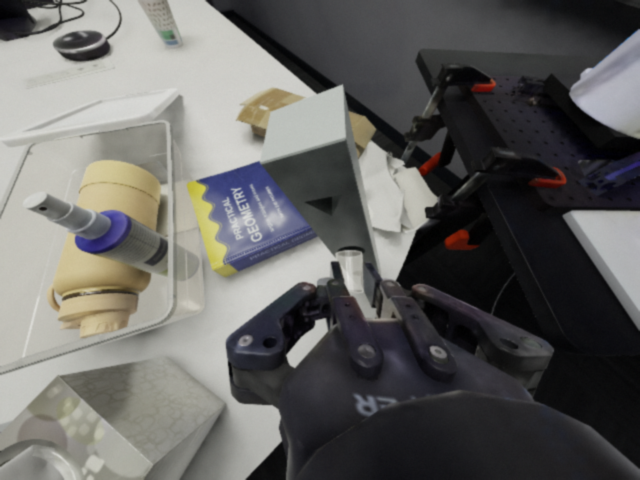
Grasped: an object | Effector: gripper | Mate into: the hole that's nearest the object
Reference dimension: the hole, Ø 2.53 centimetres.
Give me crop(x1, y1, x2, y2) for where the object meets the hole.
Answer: crop(290, 230, 390, 330)
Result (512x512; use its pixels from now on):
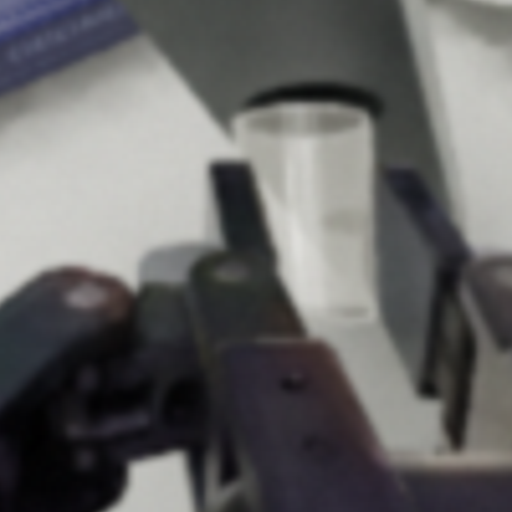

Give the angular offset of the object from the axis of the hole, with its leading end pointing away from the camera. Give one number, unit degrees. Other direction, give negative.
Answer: -6

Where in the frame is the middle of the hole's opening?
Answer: (312, 111)

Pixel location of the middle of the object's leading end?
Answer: (301, 121)

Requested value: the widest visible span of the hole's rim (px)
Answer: 143 px

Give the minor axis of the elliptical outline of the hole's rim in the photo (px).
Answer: 52 px

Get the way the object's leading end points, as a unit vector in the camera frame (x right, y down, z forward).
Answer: [0.01, -0.94, 0.33]

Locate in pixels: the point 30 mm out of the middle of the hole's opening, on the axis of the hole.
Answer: (320, 279)

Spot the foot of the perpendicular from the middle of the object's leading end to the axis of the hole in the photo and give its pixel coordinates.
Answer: (312, 121)

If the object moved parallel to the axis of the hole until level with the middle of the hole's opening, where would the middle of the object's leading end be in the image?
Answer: (300, 110)
